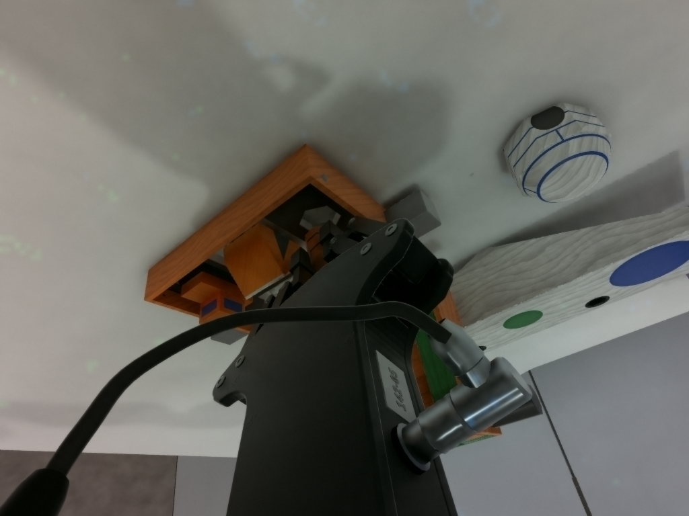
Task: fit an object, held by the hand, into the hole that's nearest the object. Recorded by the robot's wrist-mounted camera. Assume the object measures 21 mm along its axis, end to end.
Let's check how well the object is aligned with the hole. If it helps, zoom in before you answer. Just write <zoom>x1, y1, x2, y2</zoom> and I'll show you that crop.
<zoom>270, 190, 370, 290</zoom>
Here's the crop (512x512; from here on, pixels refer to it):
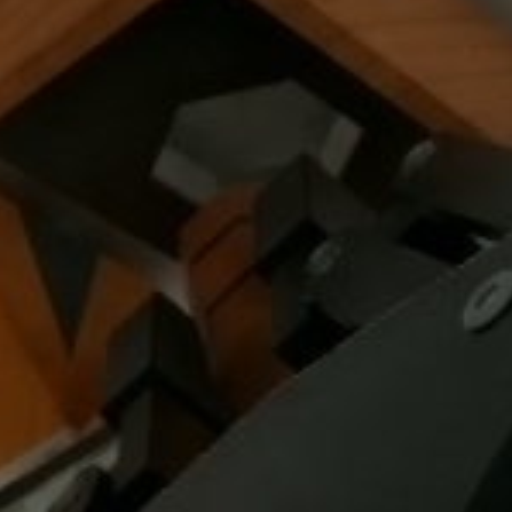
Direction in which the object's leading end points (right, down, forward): [-0.24, -0.59, 0.77]
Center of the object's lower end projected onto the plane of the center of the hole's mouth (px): x=253, y=224
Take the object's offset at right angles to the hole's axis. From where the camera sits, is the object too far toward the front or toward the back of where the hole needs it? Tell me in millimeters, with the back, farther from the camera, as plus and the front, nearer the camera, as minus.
+10 mm
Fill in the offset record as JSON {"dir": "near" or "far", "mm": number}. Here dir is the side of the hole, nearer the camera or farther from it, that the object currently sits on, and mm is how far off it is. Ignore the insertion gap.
{"dir": "far", "mm": 10}
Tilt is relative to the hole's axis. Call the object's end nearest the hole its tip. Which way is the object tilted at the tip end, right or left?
Left
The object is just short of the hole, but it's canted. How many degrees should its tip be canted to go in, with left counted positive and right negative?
-6°
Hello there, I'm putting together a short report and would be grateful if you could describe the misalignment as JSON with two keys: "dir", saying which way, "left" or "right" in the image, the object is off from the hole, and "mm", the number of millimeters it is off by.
{"dir": "left", "mm": 1}
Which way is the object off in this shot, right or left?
It's off to the left.
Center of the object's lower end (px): x=256, y=244
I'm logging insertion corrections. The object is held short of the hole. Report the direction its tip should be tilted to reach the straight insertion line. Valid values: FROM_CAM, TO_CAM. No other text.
TO_CAM
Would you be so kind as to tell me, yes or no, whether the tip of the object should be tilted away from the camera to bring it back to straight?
No
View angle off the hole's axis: 49 deg
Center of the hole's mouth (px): x=256, y=155
